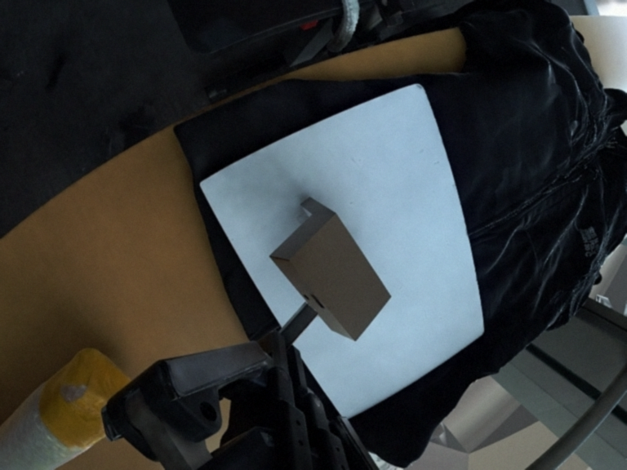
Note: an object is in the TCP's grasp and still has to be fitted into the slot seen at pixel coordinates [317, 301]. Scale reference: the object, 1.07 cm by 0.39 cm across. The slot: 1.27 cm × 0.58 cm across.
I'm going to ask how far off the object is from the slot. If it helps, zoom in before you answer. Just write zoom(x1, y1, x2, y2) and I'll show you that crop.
zoom(260, 270, 360, 370)
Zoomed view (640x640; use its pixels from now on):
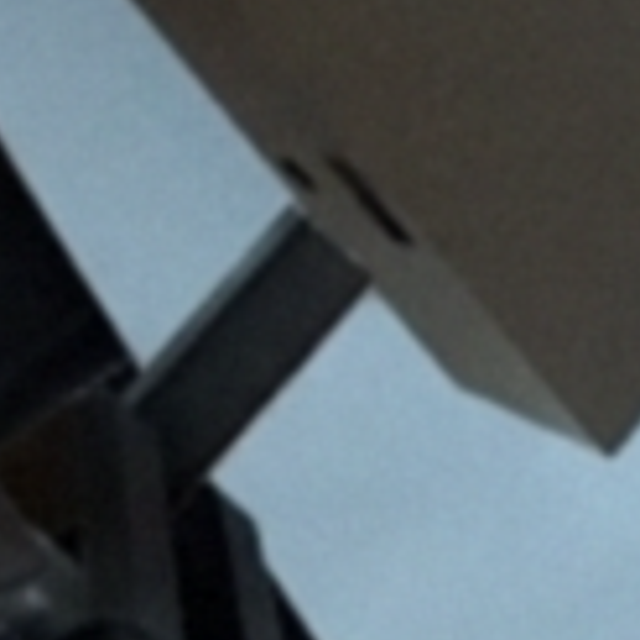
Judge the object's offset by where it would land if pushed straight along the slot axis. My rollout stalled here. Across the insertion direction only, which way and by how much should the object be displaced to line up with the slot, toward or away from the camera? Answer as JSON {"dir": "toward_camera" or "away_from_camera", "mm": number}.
{"dir": "away_from_camera", "mm": 4.8}
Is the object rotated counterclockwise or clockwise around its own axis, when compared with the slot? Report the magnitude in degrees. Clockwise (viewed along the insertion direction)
32 deg counterclockwise
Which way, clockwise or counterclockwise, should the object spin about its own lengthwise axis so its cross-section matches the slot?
Clockwise
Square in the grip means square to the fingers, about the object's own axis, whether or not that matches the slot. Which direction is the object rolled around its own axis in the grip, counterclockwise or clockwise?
Counterclockwise
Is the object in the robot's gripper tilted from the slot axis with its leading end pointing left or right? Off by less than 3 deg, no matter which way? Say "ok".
ok
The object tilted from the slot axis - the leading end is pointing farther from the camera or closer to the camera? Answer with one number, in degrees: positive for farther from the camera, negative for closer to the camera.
0
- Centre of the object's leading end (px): (336, 238)
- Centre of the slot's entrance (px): (368, 200)
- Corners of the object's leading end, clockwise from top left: (295, 196), (384, 273), (377, 279), (289, 204)
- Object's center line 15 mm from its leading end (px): (230, 361)
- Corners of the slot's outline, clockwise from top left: (315, 149), (347, 161), (421, 251), (388, 237)
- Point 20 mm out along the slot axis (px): (226, 356)
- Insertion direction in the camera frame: [0.65, -0.66, 0.38]
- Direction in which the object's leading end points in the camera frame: [0.63, -0.67, 0.39]
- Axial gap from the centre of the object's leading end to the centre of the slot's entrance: 5.8 mm
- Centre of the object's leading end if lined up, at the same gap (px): (327, 245)
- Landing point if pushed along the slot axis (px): (378, 192)
